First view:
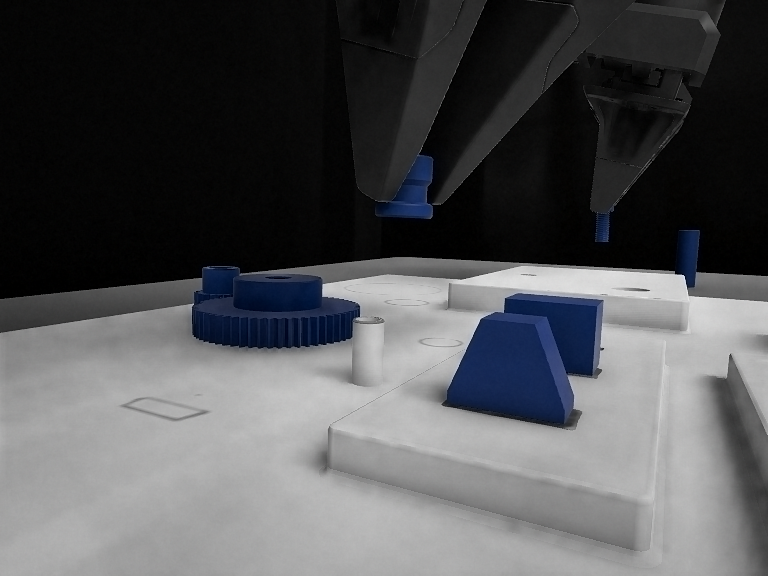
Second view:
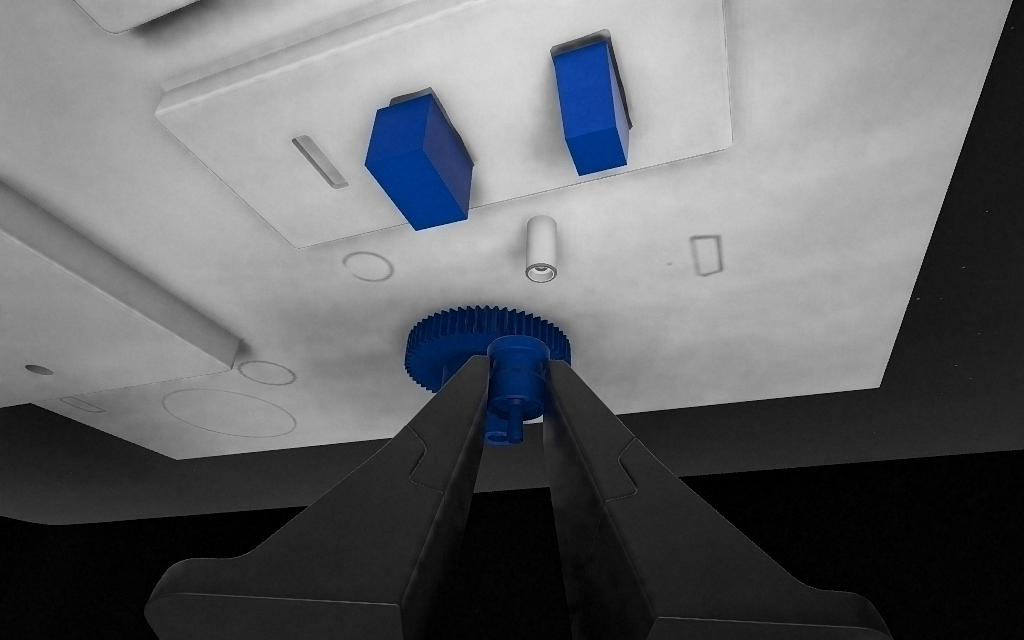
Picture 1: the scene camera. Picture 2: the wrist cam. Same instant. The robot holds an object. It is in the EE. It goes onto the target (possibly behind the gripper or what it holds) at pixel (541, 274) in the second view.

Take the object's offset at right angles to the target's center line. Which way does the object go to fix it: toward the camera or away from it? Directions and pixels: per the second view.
Away from the camera, 6.7 mm.
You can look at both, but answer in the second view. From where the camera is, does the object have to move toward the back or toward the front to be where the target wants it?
back
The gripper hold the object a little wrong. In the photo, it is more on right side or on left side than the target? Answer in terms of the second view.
Left side
